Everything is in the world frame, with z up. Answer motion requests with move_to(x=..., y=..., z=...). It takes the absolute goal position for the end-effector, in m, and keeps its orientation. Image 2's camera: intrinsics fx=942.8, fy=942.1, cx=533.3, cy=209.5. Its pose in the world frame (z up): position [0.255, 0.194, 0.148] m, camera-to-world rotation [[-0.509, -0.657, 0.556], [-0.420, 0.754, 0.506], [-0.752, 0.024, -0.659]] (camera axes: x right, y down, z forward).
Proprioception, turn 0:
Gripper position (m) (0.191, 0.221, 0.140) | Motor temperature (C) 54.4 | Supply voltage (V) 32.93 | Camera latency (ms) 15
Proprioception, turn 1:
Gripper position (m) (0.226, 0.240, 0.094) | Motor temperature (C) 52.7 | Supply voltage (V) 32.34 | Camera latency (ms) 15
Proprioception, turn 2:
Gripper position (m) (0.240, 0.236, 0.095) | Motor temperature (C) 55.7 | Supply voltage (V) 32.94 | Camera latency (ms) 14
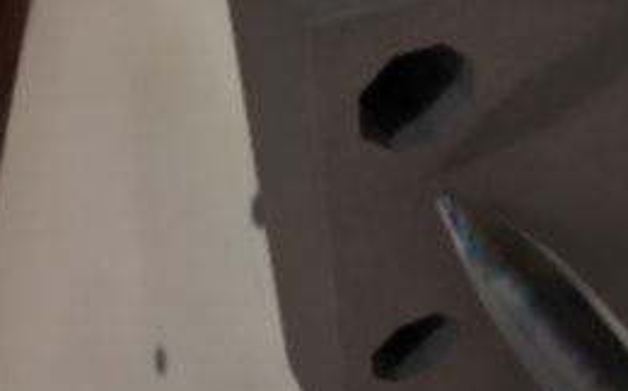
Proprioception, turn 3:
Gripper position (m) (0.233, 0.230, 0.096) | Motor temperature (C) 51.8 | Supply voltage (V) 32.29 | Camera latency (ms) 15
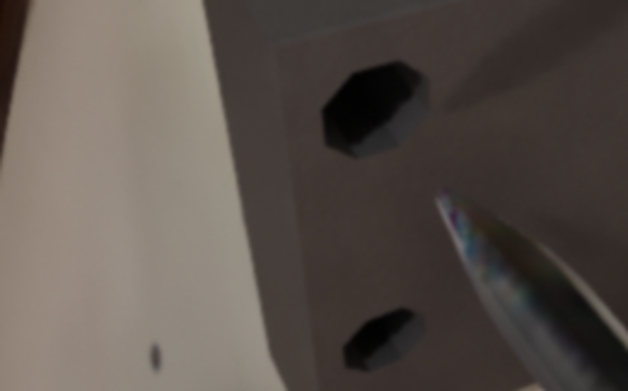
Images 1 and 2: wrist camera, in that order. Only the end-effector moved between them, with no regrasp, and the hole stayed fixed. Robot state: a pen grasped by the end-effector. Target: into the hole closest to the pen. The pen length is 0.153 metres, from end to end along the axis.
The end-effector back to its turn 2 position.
move_to(x=0.240, y=0.236, z=0.095)
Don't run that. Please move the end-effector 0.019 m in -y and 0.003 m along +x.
move_to(x=0.236, y=0.211, z=0.096)
